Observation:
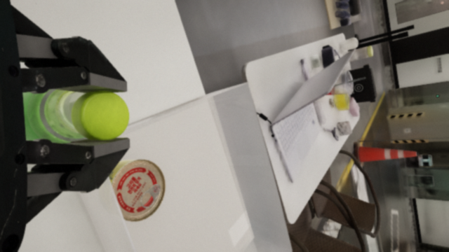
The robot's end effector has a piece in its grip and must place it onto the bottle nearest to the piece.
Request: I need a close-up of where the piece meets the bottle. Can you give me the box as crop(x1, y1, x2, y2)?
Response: crop(50, 80, 150, 180)
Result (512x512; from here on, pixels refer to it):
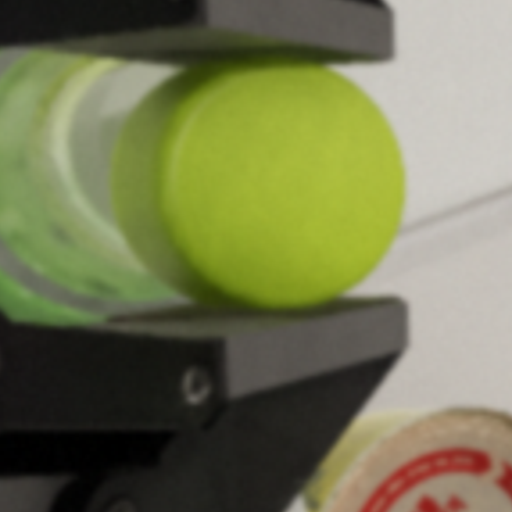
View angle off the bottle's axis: 23°
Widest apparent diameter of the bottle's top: 216 px
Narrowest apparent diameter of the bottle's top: 193 px
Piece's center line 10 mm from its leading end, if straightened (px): (281, 175)
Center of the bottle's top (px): (211, 140)
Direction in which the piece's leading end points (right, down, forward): [-0.79, -0.01, 0.62]
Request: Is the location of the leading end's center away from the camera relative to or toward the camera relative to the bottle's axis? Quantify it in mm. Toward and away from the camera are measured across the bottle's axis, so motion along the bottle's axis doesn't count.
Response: 3.6 mm toward
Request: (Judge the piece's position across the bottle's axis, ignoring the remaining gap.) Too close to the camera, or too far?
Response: Too close.
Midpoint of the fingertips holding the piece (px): (298, 183)
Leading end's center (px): (244, 184)
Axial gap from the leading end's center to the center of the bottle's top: 12.7 mm
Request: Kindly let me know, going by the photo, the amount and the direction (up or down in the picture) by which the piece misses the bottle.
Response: Down, 6.4 mm
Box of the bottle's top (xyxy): [99, 41, 310, 239]
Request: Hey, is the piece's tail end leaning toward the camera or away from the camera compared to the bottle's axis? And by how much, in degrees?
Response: 1° away
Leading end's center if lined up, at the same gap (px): (253, 126)
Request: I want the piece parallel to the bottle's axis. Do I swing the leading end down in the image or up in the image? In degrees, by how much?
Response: 6° down
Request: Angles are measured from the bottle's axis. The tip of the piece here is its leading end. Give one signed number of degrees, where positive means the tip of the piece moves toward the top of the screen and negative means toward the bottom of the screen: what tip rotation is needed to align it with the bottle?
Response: -6
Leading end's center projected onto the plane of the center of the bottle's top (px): (202, 195)
